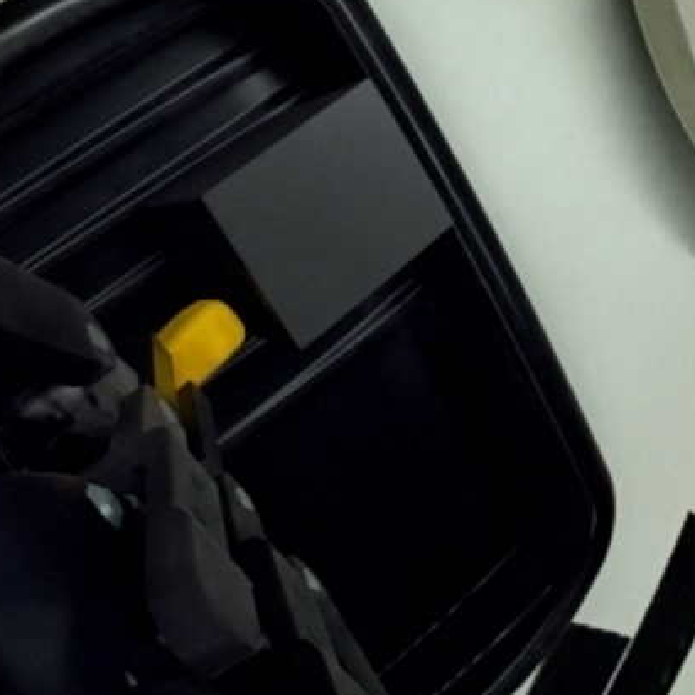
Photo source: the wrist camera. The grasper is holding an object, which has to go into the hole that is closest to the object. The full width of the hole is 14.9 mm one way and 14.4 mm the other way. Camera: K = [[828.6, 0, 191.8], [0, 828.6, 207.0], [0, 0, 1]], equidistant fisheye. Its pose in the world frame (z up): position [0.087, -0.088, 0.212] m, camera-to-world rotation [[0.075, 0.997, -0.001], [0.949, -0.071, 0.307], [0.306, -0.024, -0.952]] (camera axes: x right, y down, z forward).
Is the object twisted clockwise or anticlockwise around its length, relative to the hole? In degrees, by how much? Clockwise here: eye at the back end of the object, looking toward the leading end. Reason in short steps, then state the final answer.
Across its leading end, its midline runs from (215, 295) to (243, 330)
Matched to the hole, that would run from (215, 295) to (243, 330)
So it's rolled about 0°
Answer: 0°

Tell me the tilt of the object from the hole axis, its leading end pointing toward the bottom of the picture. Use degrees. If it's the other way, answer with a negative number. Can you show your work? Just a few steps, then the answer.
Leading end at (229, 313)
10 mm back along its center line: (196, 343)
If it were straight, that would be at (193, 340)
The difference has a component of 4.9 px toward the bottom of the picture
At about 4.6 px/mm, that's 4.9 / 4.6 = 1.1 mm
Its back end leans asin(1.1 / 10) = 6° that way, so its leading end points toward the top of the picture
Answer: -6

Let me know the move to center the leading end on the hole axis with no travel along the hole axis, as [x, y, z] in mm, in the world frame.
[0.1, 0.1, 0.2]

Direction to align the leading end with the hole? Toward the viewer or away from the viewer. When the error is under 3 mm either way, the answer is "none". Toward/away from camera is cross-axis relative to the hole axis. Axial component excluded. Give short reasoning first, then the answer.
Leading end at (229, 313), hole at (249, 299)
Gap along the axis ≈ 5.4 mm
Pushed straight in, it lands at (248, 298)
Its miss has a component of 0.2 px away from the viewer
Scale that way ≈ 1.16 px/mm
Offset = 0.2 / 1.16 = 0.2 mm
Answer: none

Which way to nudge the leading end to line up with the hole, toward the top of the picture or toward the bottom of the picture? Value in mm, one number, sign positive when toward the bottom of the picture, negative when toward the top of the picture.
0.2

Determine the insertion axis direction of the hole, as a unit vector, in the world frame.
[-0.50, 0.87, 0.00]

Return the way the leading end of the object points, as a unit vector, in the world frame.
[-0.58, 0.82, -0.05]

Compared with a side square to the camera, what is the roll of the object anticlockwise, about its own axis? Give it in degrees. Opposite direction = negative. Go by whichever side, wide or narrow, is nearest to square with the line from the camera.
-17

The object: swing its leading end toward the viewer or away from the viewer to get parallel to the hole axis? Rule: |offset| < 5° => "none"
none
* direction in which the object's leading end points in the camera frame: [0.72, -0.63, 0.30]
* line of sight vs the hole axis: 75°
